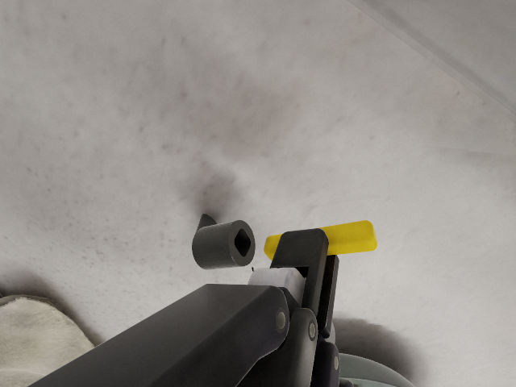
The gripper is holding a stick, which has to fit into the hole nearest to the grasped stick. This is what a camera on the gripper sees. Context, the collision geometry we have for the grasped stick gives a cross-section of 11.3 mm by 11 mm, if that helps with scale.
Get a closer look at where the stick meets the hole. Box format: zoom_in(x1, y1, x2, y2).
zoom_in(210, 170, 360, 320)
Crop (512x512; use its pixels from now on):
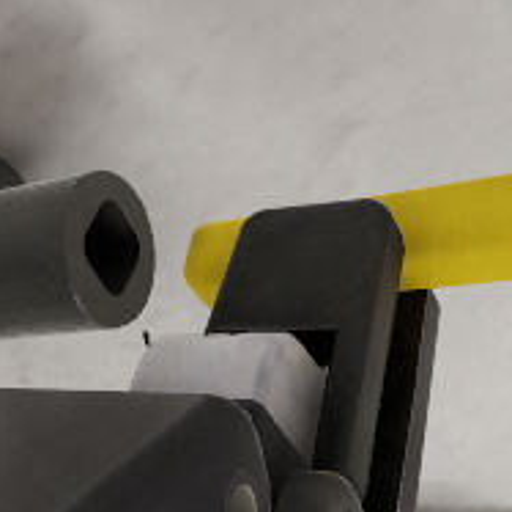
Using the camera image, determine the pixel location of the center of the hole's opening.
(112, 247)
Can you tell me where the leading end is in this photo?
(196, 268)
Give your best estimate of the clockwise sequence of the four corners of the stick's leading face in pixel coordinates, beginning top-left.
(187, 221), (217, 258), (206, 316), (173, 279)
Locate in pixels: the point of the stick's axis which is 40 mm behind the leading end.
(458, 233)
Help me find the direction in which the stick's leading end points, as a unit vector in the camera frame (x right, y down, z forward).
[-0.84, 0.22, 0.49]
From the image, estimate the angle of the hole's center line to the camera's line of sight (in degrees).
55°
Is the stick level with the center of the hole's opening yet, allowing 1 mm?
no
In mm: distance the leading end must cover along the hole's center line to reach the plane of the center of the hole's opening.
16.9 mm
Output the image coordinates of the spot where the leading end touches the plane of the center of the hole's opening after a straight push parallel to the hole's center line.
(108, 280)
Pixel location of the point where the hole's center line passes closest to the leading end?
(199, 233)
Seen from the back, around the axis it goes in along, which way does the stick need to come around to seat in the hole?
Clockwise
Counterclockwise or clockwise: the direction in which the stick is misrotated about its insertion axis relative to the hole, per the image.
counterclockwise
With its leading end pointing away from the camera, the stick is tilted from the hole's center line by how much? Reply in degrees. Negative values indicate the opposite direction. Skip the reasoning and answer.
0
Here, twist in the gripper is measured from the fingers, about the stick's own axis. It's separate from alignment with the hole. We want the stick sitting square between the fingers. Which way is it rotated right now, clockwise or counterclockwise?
Right now it's rotated counterclockwise, by 6°.
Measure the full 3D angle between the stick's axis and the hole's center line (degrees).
0°
